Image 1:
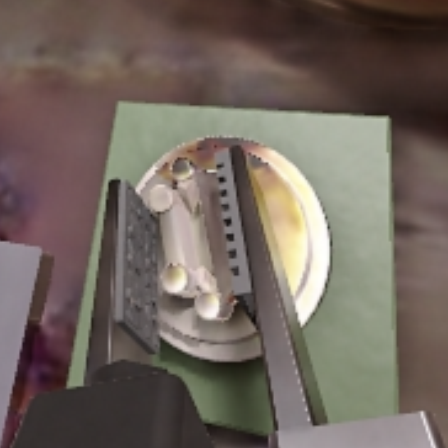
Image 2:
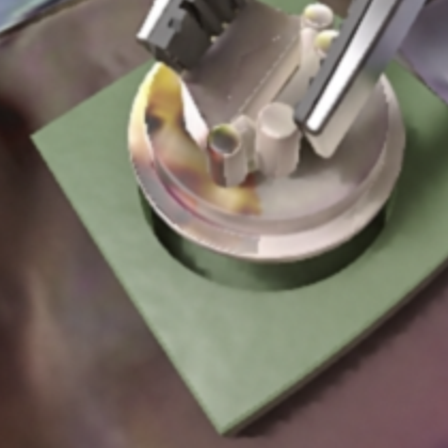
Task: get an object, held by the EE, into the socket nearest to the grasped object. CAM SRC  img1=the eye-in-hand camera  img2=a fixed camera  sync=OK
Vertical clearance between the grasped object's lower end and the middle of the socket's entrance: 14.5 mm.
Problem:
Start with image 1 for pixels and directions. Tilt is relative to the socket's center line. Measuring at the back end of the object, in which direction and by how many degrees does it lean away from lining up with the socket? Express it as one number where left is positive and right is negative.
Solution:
+5.1°
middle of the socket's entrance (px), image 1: x=226, y=241
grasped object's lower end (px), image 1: x=221, y=240
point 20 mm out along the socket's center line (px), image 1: x=217, y=235
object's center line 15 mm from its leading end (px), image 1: x=209, y=235
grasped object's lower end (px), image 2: x=266, y=130
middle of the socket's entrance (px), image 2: x=266, y=164
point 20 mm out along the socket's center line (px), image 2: x=263, y=120
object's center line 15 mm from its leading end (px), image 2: x=267, y=96
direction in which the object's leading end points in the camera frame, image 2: [0.22, 0.45, 0.86]
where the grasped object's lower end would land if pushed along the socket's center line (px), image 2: x=268, y=161
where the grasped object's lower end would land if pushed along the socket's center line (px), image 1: x=227, y=244
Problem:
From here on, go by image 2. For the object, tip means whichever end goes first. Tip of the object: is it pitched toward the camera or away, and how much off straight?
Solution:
Away, 4.5°
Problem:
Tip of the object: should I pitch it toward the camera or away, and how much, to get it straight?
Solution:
Toward, 4.5°
